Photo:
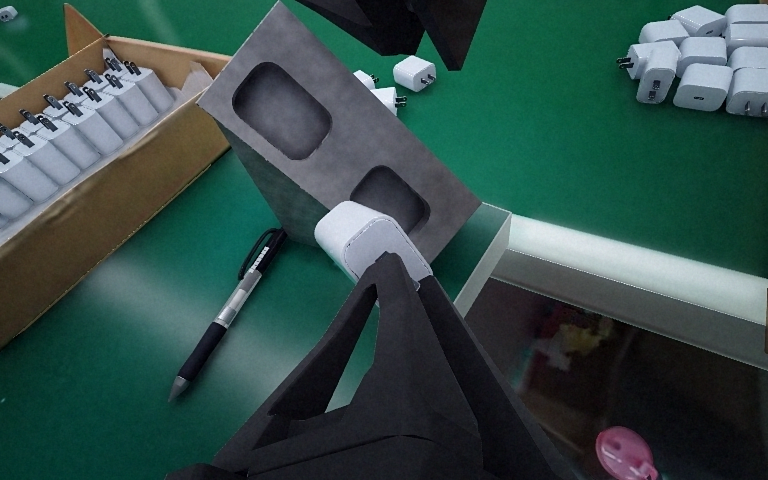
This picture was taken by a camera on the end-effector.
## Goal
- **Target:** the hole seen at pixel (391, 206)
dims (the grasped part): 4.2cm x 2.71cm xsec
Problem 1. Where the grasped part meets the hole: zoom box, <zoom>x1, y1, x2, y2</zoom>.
<zoom>210, 110, 500, 400</zoom>
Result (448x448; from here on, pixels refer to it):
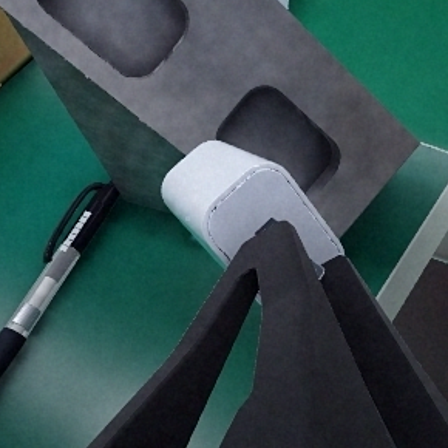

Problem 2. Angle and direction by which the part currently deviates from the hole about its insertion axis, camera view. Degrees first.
11° clockwise

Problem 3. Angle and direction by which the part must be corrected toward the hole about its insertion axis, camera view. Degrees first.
11° counterclockwise

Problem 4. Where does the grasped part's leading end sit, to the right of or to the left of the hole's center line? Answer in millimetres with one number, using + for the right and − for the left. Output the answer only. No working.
-27.5

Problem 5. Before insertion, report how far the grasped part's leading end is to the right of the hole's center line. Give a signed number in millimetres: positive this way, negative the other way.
-27.5

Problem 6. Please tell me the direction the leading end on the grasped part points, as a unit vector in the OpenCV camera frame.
[-0.40, -0.22, 0.89]

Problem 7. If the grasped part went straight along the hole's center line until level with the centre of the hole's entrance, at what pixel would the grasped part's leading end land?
(208, 184)

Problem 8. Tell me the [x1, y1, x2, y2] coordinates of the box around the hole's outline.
[204, 74, 350, 219]

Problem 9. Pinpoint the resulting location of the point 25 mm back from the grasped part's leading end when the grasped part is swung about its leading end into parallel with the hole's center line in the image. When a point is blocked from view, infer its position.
(239, 229)

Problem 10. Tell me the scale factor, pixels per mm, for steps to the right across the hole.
2.6

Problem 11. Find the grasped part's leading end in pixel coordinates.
(223, 206)

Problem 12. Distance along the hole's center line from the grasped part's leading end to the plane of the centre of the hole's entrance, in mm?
31.1 mm

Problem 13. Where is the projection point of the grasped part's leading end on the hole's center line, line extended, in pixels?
(305, 165)

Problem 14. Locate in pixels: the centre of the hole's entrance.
(279, 149)

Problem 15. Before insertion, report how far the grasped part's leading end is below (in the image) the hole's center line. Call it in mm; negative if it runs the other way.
11.7

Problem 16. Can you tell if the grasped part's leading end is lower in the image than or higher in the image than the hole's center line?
lower

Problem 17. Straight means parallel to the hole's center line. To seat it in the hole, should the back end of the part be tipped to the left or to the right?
left

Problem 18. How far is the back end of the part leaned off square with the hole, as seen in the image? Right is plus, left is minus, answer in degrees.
9°

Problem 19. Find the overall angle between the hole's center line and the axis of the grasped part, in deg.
9 deg
